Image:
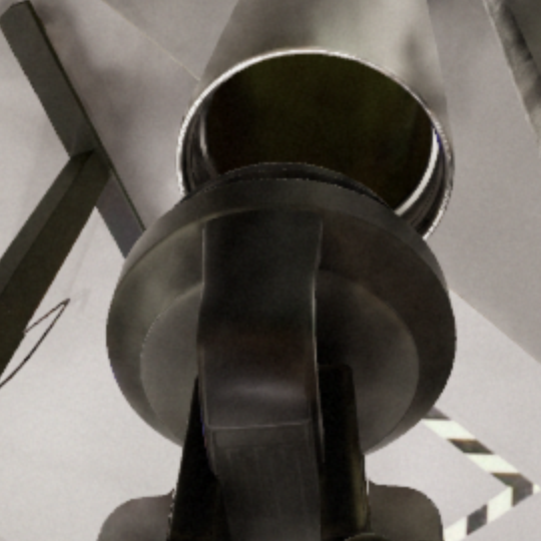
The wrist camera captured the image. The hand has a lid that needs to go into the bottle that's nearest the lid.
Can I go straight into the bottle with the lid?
No. Tilt the lid's tail end 4 degrees left, pivoting on its leading end. Move the lid 3.4 mm right and 12.7 mm toward the camera. Then push it straight in.
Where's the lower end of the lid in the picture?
[285, 268]
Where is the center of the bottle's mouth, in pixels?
[312, 176]
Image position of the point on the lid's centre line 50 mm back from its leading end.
[277, 428]
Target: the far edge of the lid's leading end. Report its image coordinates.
[271, 362]
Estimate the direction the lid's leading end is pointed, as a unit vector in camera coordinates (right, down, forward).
[0.00, -0.48, 0.88]
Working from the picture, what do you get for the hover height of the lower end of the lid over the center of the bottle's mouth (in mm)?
24.5 mm
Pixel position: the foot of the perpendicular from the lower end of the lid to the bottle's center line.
[305, 228]
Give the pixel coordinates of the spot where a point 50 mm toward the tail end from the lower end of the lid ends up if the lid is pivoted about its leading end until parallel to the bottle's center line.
[258, 426]
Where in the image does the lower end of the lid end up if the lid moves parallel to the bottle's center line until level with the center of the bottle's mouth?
[294, 214]
